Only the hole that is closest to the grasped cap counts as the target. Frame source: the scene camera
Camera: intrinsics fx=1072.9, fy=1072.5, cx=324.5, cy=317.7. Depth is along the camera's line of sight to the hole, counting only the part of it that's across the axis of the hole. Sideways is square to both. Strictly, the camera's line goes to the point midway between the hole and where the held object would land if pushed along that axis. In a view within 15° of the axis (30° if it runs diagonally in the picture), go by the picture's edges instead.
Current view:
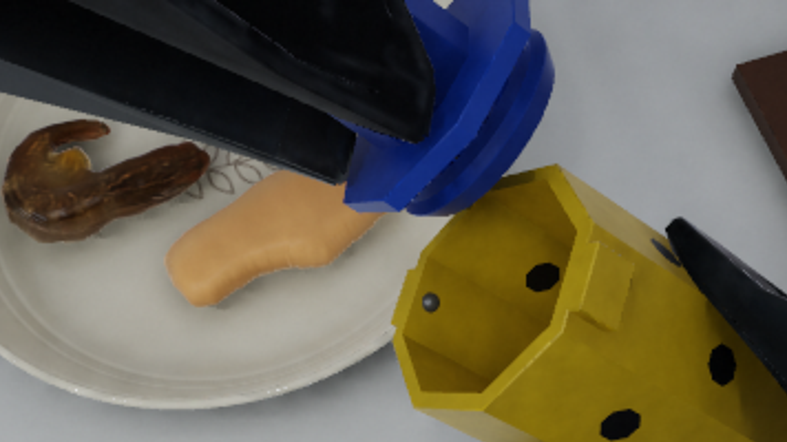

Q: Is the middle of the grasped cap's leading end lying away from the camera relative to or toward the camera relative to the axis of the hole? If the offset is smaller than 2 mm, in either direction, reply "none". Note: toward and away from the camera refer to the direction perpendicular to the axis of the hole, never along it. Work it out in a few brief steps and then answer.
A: Leading end at (488, 135), hole at (482, 287)
Gap along the axis ≈ 7.1 mm
Pushed straight in, it lands at (515, 154)
Its miss has a component of 43.9 px away from the camera
Scale that way ≈ 3.05 px/mm
Offset = 43.9 / 3.05 = 14.4 mm
Answer: Away
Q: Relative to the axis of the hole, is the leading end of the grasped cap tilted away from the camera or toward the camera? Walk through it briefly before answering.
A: If it were straight, the grasped cap would be seen about 60° from end-on
It's seen about 69° from end-on
Its tail end leans 69 - 60 = 9° away from the camera, so its leading end points toward the camera
Answer: Toward
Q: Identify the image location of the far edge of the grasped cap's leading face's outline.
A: (456, 122)
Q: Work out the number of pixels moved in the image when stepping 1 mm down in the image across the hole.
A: 5.7
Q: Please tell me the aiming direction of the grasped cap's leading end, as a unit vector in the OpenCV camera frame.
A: [0.81, 0.49, 0.33]
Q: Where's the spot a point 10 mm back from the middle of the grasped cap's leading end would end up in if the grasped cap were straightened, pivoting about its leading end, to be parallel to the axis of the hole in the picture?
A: (447, 108)
